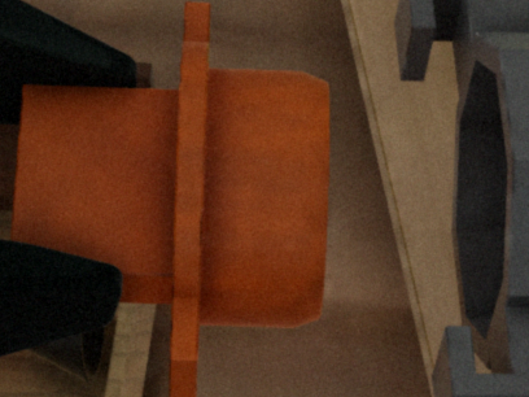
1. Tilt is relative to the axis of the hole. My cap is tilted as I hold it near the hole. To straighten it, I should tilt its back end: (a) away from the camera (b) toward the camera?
b

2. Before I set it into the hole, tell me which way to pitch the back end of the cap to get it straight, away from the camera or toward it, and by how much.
Toward the camera by 6°
